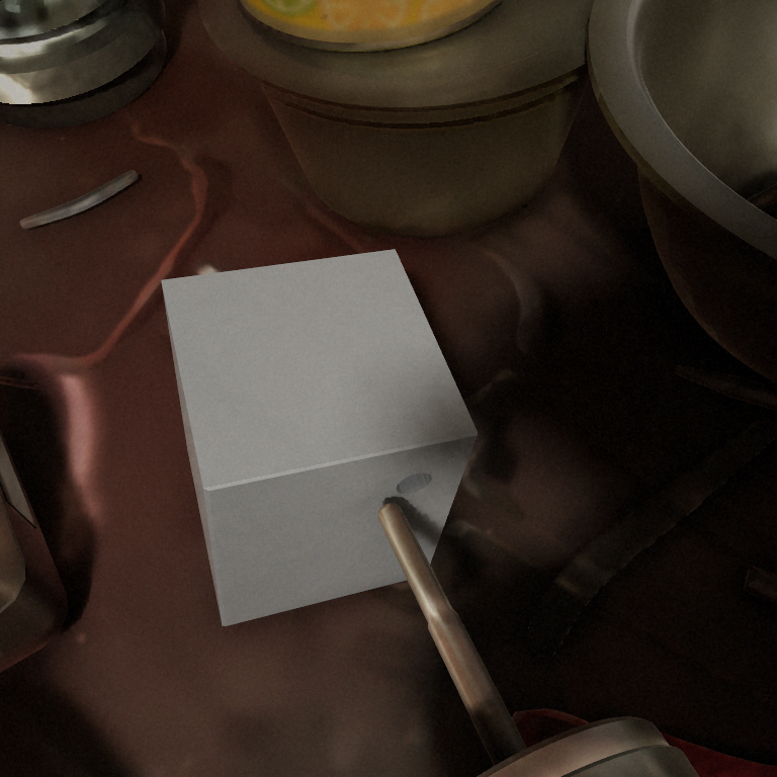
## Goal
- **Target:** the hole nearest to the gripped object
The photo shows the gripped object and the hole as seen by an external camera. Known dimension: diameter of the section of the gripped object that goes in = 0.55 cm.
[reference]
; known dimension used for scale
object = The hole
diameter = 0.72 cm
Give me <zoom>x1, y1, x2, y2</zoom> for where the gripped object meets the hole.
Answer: <zoom>240, 420, 510, 690</zoom>
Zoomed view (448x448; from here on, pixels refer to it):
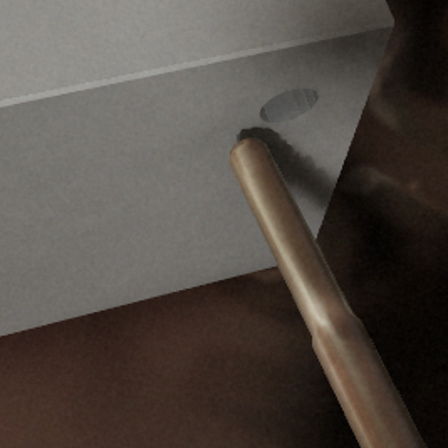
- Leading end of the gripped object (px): (245, 149)
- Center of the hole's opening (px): (289, 105)
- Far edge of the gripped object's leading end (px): (249, 159)
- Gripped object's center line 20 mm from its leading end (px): (317, 294)
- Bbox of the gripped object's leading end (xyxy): [225, 134, 264, 163]
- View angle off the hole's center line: 64 degrees
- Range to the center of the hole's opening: 15.5 cm
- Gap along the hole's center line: 4.3 mm
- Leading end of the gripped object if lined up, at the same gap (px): (300, 136)
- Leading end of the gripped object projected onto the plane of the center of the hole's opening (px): (234, 117)
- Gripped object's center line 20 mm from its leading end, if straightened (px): (302, 312)
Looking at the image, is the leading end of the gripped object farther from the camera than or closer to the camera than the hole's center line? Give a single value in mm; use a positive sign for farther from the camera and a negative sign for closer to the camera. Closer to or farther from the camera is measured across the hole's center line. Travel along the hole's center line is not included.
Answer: -2.1
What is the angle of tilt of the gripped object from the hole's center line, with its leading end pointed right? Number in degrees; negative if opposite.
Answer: -6
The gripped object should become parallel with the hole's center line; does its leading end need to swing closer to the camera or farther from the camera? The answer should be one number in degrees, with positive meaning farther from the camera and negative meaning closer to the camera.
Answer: -8
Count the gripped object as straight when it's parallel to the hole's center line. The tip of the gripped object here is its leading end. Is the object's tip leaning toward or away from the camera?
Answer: It's leaning away from the camera.
